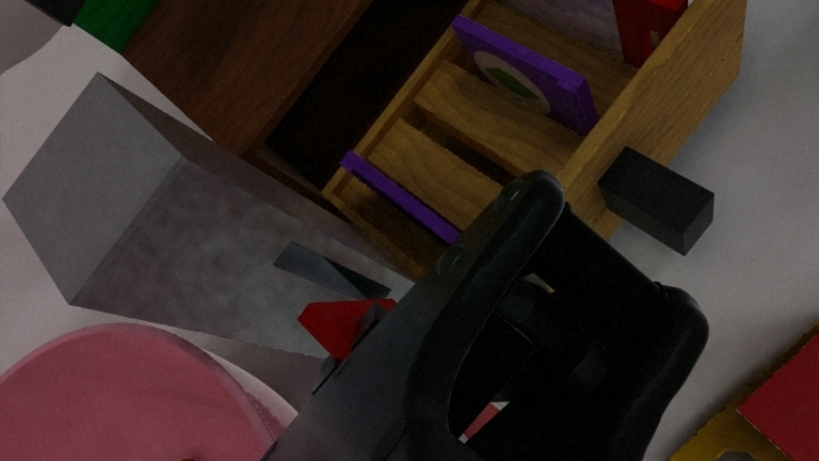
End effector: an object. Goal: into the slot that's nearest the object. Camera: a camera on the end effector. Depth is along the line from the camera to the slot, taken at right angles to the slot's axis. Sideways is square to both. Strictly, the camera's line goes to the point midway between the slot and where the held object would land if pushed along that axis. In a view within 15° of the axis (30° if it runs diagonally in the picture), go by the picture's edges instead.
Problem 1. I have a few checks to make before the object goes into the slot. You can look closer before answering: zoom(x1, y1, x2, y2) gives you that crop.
zoom(210, 141, 530, 461)
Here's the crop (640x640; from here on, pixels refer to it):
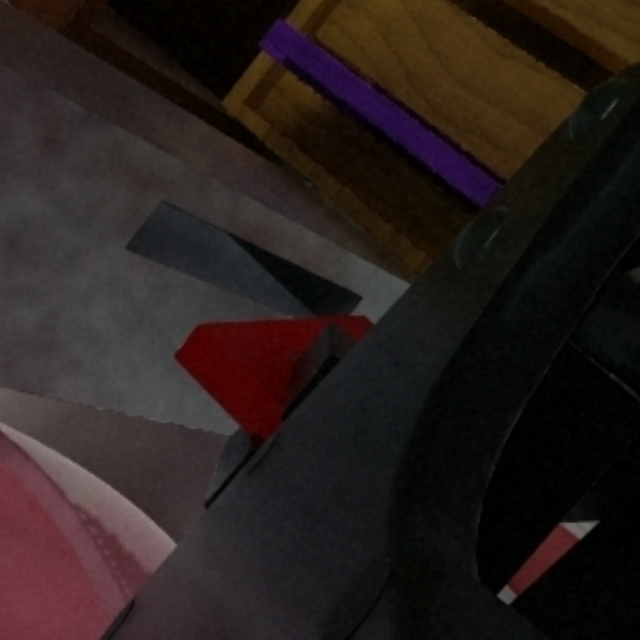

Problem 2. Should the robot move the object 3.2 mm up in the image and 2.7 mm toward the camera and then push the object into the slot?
No. Swing the object's back end 13° toward the camera, pivoting on its leading end. Roll it 7° clockwise, as seen from its back end. Then make that move, and push it straight in.

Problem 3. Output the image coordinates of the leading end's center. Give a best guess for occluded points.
[281, 332]

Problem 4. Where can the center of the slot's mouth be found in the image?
[260, 276]

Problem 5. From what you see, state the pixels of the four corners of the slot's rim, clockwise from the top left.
[161, 199], [364, 297], [335, 334], [123, 249]

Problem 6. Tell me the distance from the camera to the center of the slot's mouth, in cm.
15.4 cm

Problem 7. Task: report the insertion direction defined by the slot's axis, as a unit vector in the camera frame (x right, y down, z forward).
[-0.67, -0.53, 0.52]

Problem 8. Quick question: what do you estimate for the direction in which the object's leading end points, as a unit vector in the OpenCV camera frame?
[-0.71, -0.62, 0.32]

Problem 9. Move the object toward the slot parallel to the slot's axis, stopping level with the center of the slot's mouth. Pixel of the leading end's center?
[251, 302]
